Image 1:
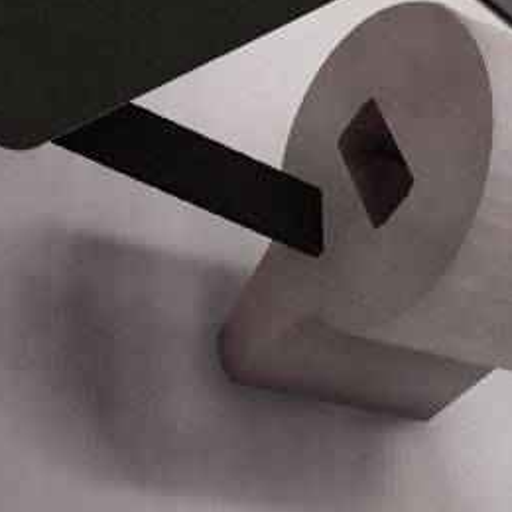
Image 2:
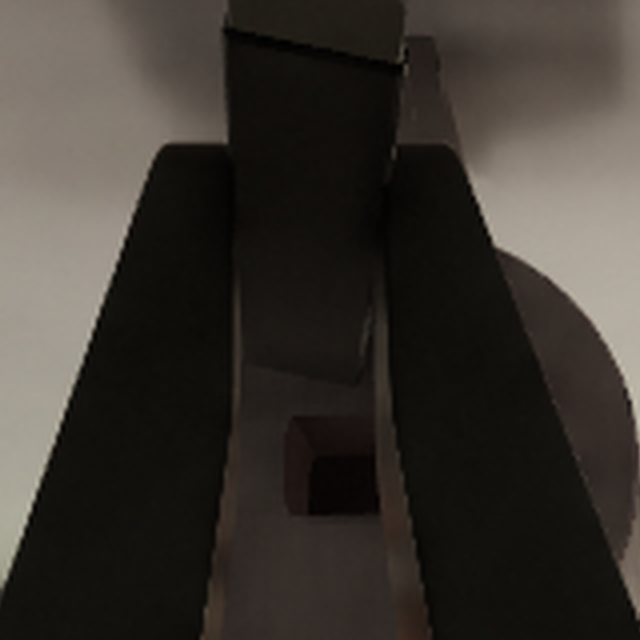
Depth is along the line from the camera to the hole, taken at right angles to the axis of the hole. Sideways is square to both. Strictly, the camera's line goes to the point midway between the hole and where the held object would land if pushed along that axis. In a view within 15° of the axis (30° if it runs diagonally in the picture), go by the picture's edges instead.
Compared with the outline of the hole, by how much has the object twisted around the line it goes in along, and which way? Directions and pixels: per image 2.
Clockwise, 11.7°.

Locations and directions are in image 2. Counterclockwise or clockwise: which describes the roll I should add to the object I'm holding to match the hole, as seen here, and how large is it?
Counterclockwise, 11.7°.

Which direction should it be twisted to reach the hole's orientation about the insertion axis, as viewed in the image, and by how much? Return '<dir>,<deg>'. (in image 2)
counterclockwise,11.7

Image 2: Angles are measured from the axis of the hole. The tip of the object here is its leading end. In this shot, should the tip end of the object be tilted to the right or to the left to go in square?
It should be tilted to the right.

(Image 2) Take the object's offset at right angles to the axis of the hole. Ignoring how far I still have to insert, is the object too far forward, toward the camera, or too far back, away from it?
It's too far back.

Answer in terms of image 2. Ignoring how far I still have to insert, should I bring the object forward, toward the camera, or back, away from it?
I should bring it forward.

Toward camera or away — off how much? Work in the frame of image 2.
7 mm away from the camera.

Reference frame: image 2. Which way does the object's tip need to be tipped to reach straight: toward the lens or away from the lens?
Toward the lens, by 6.9°.

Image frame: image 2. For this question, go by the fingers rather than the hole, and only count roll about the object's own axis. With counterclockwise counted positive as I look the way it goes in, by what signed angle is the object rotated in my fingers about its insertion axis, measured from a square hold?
-13.2°

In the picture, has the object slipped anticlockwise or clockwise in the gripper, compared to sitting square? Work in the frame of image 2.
clockwise

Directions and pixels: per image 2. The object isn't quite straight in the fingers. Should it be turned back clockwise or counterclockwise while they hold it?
It should be turned back counterclockwise, 13.2 degrees.

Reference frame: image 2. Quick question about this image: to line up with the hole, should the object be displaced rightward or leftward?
It should be displaced rightward.

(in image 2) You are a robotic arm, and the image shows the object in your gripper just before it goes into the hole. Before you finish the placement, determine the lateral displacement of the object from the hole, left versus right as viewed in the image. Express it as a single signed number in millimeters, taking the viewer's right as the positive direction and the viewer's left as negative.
-2 mm

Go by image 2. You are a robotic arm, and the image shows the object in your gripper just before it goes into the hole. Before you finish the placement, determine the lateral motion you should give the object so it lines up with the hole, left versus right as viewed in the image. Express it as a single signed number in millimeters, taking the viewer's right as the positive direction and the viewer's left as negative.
+2 mm
